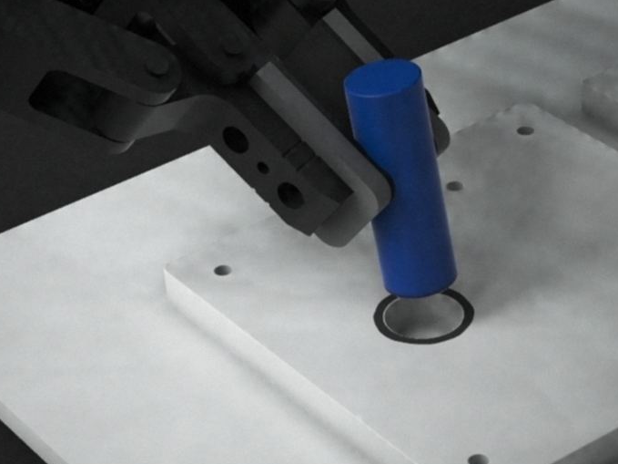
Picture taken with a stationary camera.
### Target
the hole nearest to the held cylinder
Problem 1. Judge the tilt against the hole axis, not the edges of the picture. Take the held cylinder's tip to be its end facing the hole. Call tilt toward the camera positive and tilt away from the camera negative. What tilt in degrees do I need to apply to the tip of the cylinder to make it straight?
-2.3°

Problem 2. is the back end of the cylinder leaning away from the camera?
yes

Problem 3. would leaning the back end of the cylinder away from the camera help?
no

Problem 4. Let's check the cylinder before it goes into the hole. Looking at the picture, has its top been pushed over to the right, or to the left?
Left

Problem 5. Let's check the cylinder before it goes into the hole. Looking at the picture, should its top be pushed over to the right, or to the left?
Right

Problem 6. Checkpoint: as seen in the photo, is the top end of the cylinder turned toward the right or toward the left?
left
